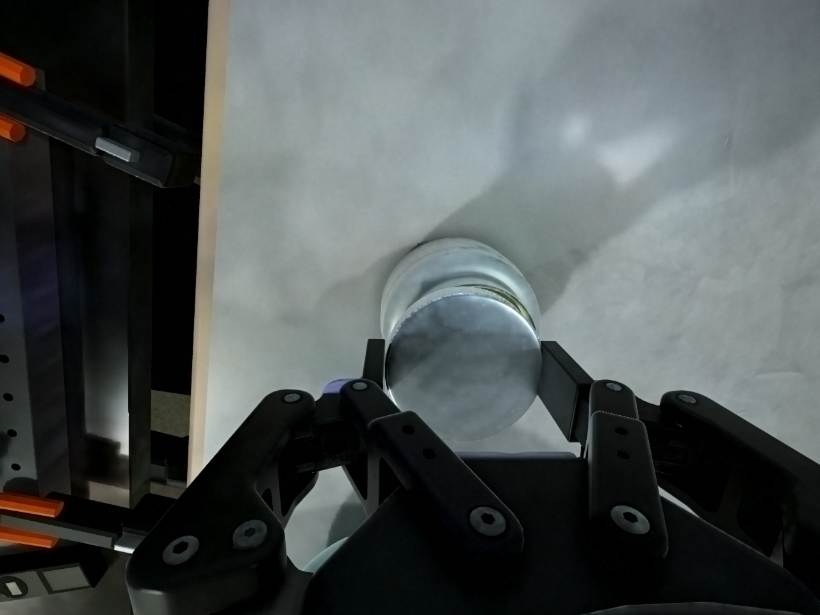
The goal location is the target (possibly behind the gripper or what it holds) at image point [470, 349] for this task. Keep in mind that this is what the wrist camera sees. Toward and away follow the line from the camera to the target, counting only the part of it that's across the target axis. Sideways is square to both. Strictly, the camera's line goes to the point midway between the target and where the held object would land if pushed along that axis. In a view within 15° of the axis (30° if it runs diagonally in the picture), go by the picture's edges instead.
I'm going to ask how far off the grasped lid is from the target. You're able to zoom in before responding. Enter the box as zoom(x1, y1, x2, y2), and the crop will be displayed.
zoom(300, 180, 610, 490)
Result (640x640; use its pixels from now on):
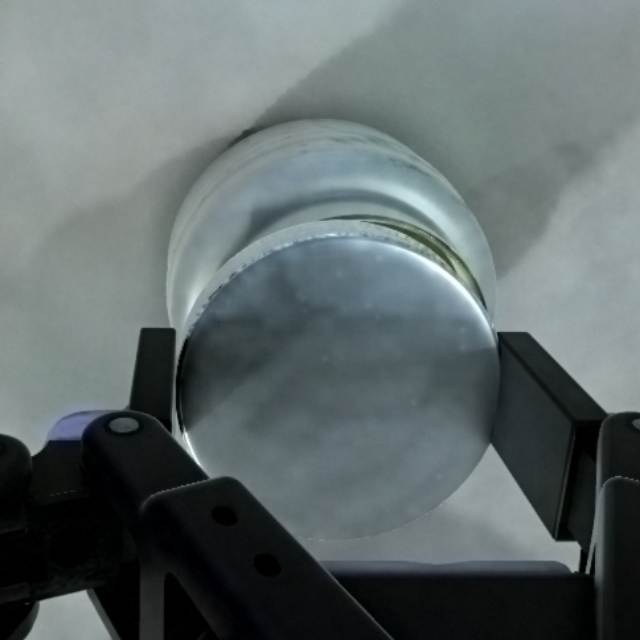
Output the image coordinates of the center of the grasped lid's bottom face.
(331, 371)
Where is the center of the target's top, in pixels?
(352, 350)
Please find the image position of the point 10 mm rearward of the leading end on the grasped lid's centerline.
(338, 390)
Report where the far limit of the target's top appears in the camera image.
(397, 463)
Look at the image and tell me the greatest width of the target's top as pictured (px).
280
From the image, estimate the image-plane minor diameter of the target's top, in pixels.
250
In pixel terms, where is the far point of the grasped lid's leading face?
(384, 499)
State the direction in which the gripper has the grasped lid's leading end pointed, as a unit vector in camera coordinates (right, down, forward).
[-0.02, -0.25, 0.97]
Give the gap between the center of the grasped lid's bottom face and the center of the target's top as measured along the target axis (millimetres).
5.1
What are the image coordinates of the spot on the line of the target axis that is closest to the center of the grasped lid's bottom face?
(357, 360)
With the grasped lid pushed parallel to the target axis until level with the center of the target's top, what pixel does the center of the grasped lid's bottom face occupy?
(327, 360)
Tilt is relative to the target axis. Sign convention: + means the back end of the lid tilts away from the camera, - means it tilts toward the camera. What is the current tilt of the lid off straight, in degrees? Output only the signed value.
-4
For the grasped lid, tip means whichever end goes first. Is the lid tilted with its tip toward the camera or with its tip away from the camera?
It's tilted 4° with its tip away from the camera.
